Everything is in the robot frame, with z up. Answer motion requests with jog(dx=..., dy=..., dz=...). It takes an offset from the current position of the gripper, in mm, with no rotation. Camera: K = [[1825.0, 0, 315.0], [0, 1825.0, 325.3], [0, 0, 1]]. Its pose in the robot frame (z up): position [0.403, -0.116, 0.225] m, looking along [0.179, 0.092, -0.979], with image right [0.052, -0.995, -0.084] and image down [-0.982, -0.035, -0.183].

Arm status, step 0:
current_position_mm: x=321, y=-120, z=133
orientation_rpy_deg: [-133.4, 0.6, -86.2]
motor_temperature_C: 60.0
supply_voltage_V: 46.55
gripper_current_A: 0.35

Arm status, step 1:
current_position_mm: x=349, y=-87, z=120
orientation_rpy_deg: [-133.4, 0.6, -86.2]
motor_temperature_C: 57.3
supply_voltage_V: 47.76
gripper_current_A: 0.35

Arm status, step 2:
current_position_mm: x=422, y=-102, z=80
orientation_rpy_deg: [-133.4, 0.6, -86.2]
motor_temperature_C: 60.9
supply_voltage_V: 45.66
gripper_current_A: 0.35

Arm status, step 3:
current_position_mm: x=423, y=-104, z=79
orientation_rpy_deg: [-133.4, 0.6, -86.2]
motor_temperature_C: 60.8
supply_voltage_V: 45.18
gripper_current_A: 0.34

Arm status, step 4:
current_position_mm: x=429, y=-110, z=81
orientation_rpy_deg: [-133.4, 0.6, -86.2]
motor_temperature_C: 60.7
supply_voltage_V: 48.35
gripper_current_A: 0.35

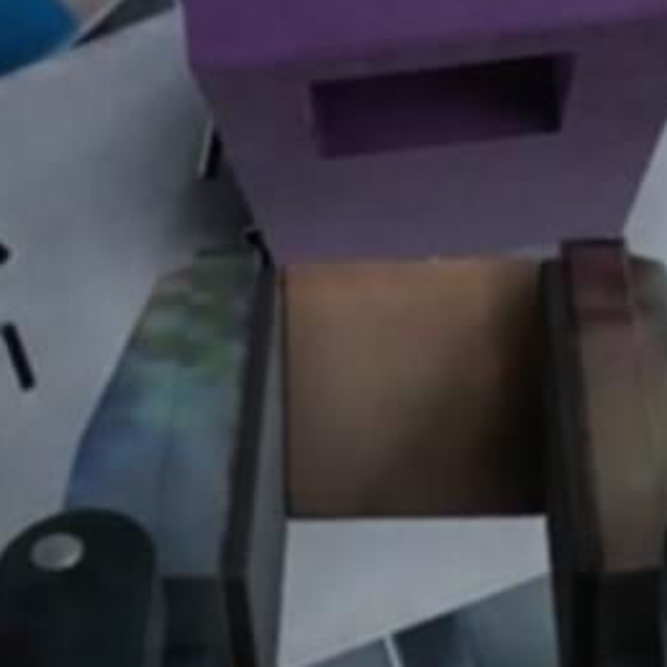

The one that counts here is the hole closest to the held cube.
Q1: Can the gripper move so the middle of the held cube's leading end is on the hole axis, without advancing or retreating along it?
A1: jog(dx=1, dy=-4, dz=3)
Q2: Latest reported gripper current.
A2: 0.35 A
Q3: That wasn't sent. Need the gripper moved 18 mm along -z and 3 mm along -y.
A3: jog(dx=0, dy=-3, dz=-18)
